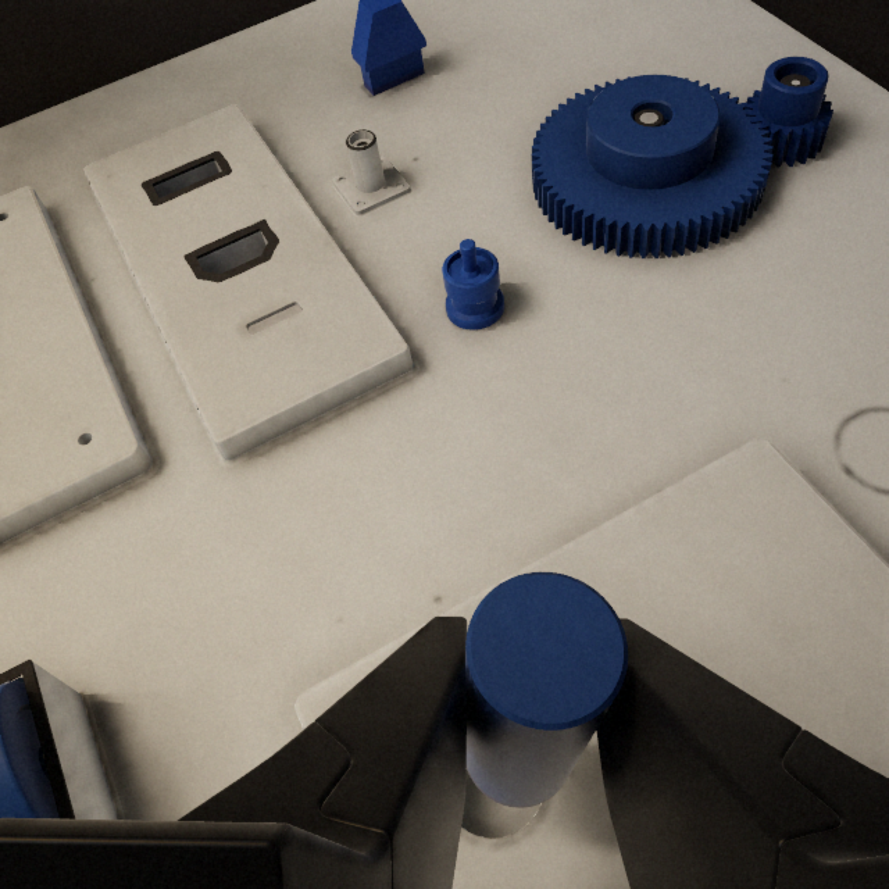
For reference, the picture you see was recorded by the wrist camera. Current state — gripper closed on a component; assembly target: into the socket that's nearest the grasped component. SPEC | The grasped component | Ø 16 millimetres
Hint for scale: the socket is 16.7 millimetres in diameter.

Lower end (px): (517, 749)
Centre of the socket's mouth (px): (492, 782)
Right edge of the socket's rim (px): (543, 781)
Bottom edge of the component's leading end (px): (520, 808)
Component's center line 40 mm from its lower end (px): (539, 672)
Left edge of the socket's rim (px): (442, 784)
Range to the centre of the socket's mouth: 15.6 cm
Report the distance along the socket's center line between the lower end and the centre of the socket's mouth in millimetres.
Can't tell exactly from nearly end-on: roughly 14 to 31 mm. A look from the side would help.
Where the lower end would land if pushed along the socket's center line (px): (523, 780)
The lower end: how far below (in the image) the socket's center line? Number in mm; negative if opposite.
-0.2
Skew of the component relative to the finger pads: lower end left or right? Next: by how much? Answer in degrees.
0 deg
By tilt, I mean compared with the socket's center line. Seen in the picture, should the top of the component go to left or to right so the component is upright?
left
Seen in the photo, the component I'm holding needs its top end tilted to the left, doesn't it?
Yes
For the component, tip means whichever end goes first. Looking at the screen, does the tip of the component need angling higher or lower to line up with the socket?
Lower
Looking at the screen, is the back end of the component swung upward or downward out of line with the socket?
downward
